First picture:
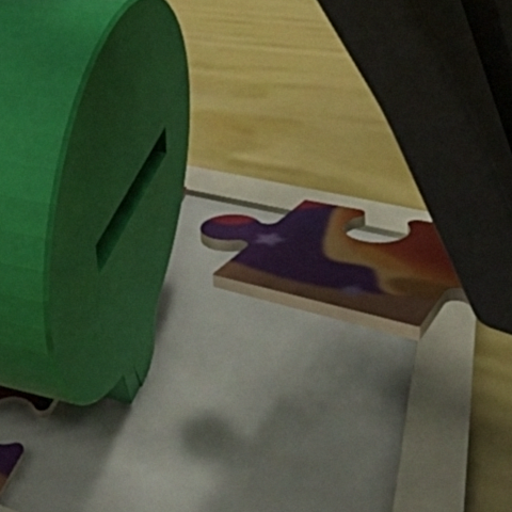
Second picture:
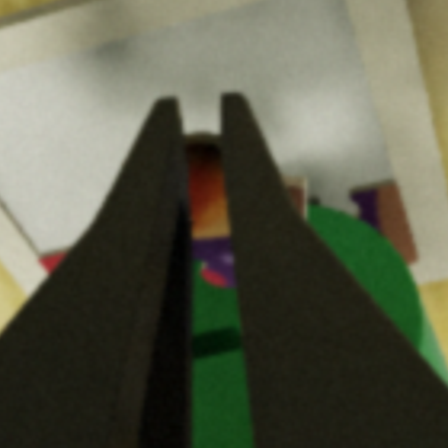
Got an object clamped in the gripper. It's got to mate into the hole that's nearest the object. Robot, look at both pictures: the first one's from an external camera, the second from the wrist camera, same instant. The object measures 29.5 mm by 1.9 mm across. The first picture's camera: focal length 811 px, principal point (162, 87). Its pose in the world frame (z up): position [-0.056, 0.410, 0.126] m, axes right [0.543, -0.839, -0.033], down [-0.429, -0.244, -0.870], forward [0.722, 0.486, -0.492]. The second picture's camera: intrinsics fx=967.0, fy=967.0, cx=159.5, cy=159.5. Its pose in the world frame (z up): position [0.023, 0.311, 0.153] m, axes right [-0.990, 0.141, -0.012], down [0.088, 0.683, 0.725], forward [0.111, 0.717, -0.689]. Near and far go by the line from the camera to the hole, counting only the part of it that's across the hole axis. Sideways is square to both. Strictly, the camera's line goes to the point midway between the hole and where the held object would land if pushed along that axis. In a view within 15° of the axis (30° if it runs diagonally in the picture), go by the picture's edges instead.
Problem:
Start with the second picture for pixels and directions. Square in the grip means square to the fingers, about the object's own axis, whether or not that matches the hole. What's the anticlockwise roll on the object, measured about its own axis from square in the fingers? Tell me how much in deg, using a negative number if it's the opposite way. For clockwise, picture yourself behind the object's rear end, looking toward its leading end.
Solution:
-10.8
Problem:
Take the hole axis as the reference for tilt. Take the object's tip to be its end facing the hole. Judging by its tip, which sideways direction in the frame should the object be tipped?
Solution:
Right
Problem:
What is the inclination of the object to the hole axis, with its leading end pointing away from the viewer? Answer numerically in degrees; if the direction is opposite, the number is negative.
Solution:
+16.4
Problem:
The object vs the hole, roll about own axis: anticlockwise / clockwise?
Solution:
Clockwise
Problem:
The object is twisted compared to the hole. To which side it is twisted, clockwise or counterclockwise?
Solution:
Clockwise
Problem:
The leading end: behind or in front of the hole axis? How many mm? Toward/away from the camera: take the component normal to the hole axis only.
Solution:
Behind, 4.3 mm
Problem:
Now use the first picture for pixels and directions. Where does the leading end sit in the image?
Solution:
(205, 226)
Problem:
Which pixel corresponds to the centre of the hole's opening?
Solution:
(135, 194)
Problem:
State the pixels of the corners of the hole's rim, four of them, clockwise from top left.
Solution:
(165, 125), (166, 153), (98, 276), (95, 245)
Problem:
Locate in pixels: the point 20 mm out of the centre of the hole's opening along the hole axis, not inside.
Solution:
(256, 214)
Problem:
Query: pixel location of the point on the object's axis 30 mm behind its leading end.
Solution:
(385, 265)
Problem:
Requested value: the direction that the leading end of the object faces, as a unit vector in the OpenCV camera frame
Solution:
[-0.81, -0.08, 0.58]
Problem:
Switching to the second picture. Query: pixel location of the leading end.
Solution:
(228, 283)
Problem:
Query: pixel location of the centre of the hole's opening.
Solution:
(252, 334)
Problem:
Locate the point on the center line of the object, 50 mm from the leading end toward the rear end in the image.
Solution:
(205, 138)
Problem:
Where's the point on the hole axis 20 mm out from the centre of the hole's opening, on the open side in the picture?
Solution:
(216, 277)
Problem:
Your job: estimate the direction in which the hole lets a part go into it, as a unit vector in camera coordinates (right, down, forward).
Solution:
[0.39, 0.64, 0.66]
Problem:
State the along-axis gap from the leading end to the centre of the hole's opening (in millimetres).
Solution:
11.6 mm
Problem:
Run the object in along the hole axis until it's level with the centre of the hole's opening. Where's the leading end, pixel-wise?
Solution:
(249, 315)
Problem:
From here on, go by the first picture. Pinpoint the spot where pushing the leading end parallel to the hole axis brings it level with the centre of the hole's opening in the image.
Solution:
(137, 214)
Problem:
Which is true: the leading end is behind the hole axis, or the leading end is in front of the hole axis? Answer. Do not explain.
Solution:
Behind
